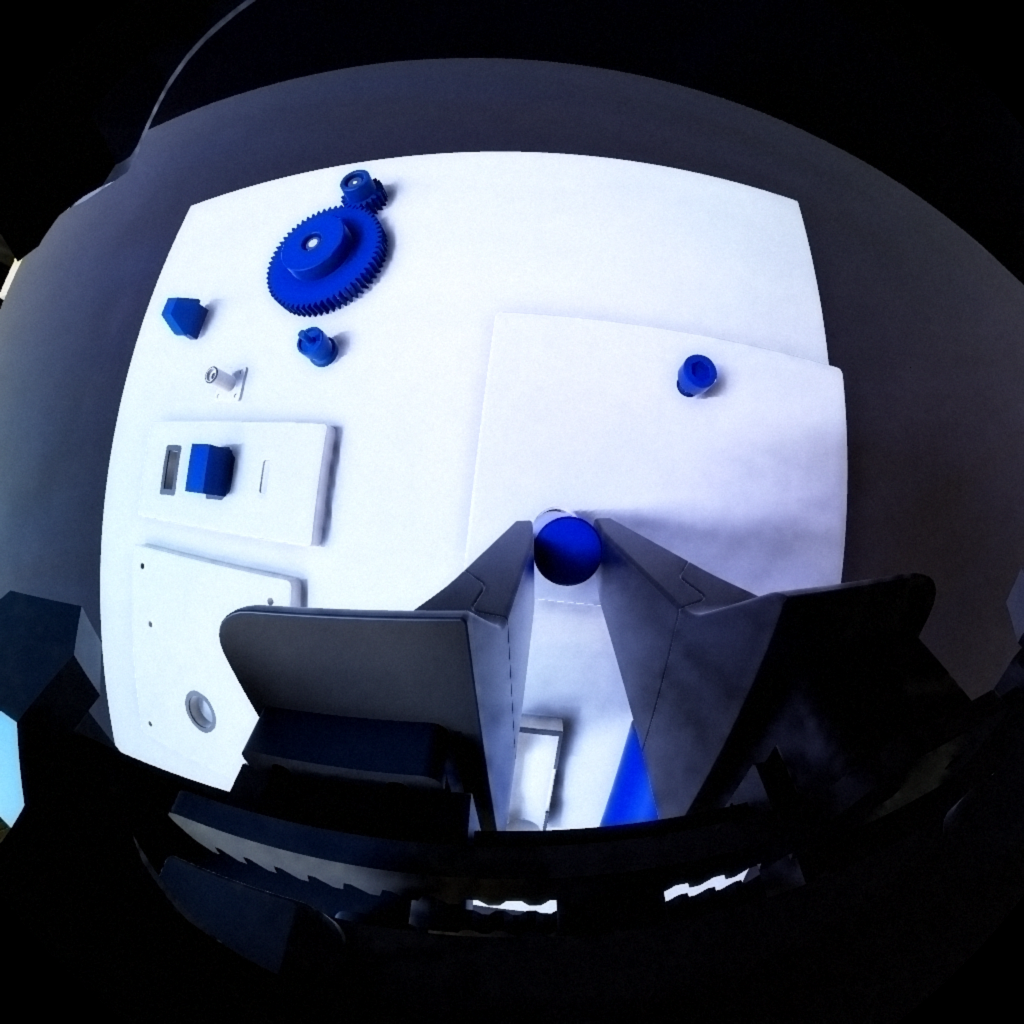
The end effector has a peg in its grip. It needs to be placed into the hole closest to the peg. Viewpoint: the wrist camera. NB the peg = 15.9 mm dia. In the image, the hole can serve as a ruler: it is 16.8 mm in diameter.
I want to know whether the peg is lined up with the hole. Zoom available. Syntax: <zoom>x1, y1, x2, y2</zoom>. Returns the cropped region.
<zoom>470, 480, 580, 590</zoom>
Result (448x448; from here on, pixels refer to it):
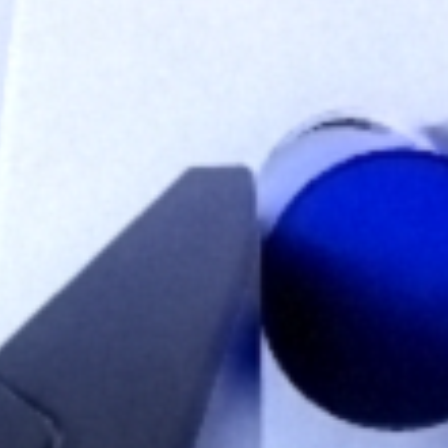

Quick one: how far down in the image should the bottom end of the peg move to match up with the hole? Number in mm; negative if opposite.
-1.3

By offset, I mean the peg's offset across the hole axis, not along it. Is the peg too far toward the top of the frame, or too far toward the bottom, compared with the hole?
Too far toward the bottom

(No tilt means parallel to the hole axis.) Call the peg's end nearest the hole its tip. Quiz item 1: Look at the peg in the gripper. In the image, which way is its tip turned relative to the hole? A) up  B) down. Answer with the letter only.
A

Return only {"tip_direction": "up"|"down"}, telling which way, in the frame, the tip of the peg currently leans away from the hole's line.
{"tip_direction": "up"}

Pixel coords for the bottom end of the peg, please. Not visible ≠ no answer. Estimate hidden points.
(338, 223)

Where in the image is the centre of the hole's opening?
(355, 207)

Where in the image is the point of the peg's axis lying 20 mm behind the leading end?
(358, 245)

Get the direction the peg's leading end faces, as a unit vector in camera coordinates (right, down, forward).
[0.02, -0.03, 1.00]

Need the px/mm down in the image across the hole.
11.8

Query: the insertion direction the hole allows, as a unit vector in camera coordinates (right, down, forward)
[0.07, 0.06, 1.00]

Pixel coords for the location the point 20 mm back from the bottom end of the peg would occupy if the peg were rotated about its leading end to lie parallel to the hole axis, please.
(343, 222)

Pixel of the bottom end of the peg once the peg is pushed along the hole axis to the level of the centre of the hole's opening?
(337, 223)
